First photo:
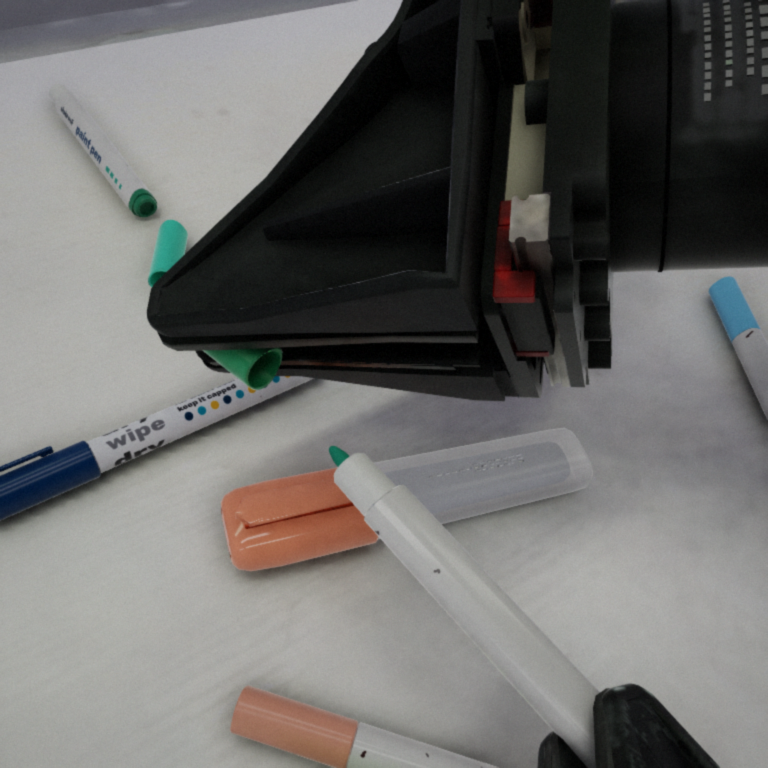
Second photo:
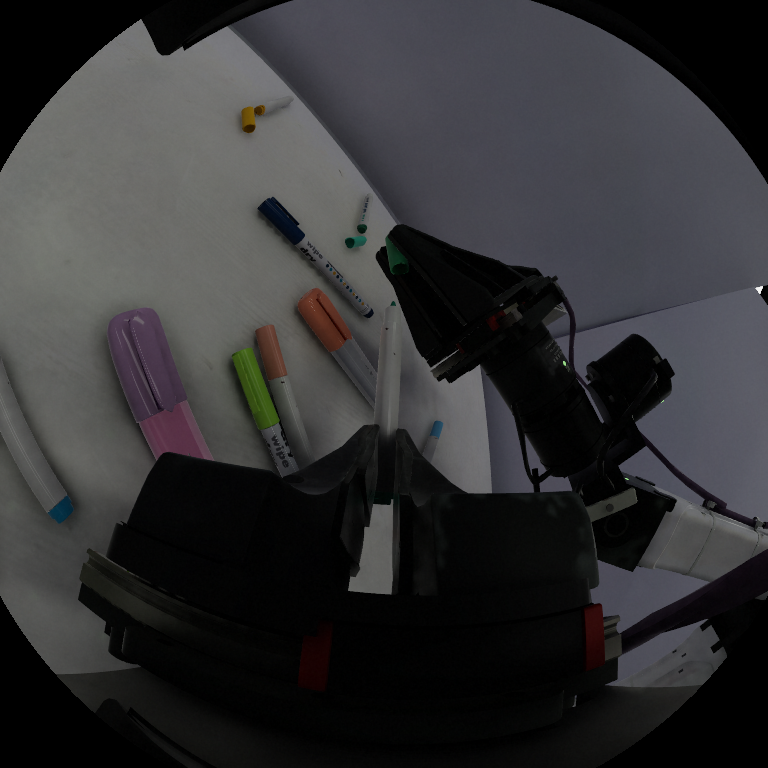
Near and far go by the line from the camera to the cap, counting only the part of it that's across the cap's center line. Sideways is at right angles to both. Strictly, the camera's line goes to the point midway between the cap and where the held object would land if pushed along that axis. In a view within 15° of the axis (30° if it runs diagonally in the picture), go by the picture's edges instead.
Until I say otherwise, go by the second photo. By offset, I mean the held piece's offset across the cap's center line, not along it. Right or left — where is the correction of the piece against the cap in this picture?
Right
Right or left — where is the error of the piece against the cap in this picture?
Left
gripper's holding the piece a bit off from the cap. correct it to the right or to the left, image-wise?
to the right
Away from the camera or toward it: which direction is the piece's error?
Away from the camera.
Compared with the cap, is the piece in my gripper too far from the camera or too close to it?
It's too far from the camera.
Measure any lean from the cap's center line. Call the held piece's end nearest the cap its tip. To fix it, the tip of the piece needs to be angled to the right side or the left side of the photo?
It needs to be angled to the left side.
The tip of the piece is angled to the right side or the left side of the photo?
It is angled to the right side.
